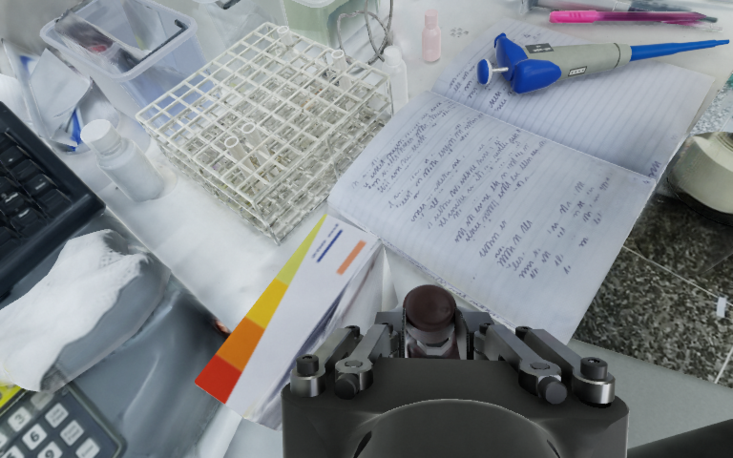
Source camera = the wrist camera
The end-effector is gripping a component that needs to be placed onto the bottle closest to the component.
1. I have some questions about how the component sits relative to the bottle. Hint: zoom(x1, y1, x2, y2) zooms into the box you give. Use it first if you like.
zoom(370, 260, 480, 370)
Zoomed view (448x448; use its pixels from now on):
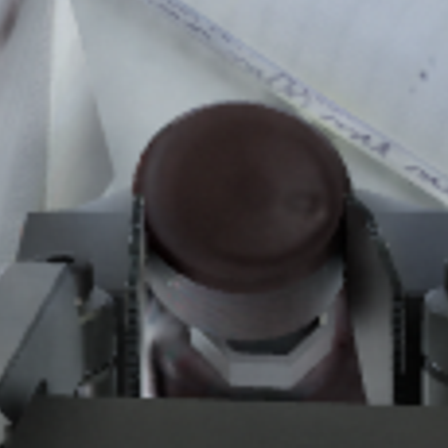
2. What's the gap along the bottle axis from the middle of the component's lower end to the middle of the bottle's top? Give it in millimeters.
32.9 mm
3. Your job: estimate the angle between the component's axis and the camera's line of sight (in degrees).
27.4
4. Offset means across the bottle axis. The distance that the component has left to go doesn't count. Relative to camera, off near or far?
Near
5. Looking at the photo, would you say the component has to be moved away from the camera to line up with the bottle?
Yes
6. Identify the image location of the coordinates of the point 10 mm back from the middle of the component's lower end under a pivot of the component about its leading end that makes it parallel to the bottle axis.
(242, 216)
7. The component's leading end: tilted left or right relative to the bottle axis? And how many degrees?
0.7° left
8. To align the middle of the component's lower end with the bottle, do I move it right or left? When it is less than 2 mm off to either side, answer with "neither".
Right
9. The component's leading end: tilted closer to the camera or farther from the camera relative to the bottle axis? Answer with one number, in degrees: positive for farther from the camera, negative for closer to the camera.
-6.9
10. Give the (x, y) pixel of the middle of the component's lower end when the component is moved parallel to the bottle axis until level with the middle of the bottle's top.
(243, 324)
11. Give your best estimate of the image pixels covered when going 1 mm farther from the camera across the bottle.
6.5
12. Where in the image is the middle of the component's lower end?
(242, 245)
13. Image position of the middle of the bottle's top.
(262, 293)
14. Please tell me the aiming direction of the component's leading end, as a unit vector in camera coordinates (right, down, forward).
[0.10, 0.63, 0.77]
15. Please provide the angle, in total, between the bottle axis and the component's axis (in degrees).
7.0
